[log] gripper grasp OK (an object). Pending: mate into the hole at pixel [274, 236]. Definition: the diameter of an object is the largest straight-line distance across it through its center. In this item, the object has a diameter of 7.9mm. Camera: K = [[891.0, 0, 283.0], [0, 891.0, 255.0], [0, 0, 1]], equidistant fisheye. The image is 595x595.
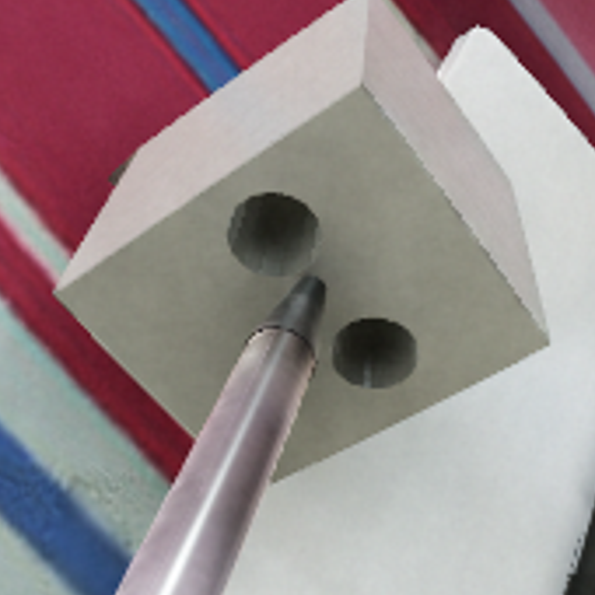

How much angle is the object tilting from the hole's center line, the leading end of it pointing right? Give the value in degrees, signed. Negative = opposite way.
8

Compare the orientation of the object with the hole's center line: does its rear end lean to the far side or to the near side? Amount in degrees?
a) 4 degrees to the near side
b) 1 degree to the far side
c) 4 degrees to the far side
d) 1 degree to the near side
a

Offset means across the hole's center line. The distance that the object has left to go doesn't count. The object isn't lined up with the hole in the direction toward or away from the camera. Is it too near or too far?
Too far

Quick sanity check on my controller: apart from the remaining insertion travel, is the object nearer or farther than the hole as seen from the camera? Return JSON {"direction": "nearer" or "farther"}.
{"direction": "farther"}

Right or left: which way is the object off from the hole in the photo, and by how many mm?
Right, 5.7 mm

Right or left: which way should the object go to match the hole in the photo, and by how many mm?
Left, 5.7 mm

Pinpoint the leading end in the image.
[312, 285]

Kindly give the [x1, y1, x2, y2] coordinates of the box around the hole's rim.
[225, 192, 323, 277]

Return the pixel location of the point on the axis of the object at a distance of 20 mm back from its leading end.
[272, 374]

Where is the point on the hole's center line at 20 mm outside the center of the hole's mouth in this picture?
[250, 333]

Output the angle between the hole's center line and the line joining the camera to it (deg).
30

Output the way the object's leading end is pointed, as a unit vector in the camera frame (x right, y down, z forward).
[0.23, -0.42, 0.88]

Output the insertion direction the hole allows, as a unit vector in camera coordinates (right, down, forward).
[0.11, -0.51, 0.86]

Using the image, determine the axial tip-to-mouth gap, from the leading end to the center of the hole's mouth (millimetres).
1.0

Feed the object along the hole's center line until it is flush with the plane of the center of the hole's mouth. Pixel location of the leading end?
[313, 281]

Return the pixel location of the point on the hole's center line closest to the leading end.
[273, 240]

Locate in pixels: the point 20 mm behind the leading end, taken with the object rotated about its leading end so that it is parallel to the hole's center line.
[296, 390]
